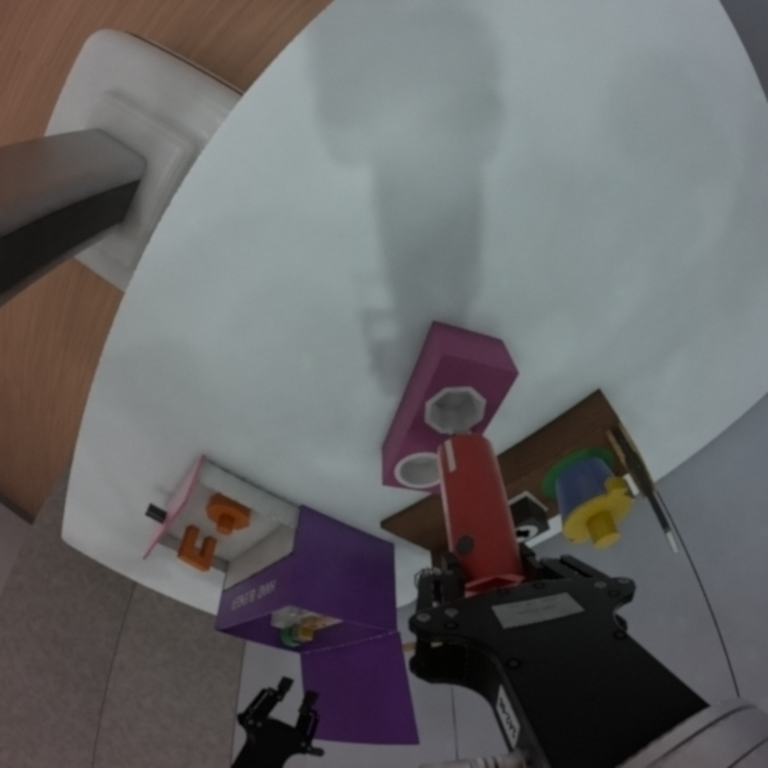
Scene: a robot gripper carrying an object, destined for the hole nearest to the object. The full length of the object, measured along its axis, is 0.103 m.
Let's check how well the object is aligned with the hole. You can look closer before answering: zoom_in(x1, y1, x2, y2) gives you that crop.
zoom_in(370, 360, 690, 680)
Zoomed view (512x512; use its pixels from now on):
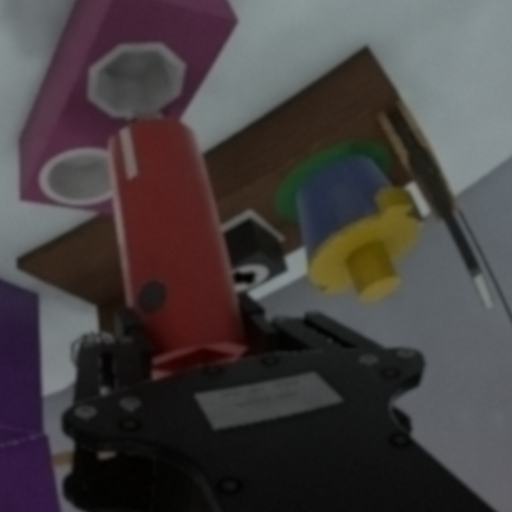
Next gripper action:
Swing the object's back end 5.5° to the near side, pivoting on its leading end. Then push it straight in.
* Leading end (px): x=144, y=115
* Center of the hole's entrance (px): x=136, y=81
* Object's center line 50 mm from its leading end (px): x=166, y=222
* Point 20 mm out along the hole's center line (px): x=144, y=114
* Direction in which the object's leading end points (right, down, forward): [-0.03, -0.68, 0.73]
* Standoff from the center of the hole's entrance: 21 mm
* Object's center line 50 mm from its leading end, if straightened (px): x=166, y=215
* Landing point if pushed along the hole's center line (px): x=136, y=81
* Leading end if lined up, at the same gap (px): x=144, y=116
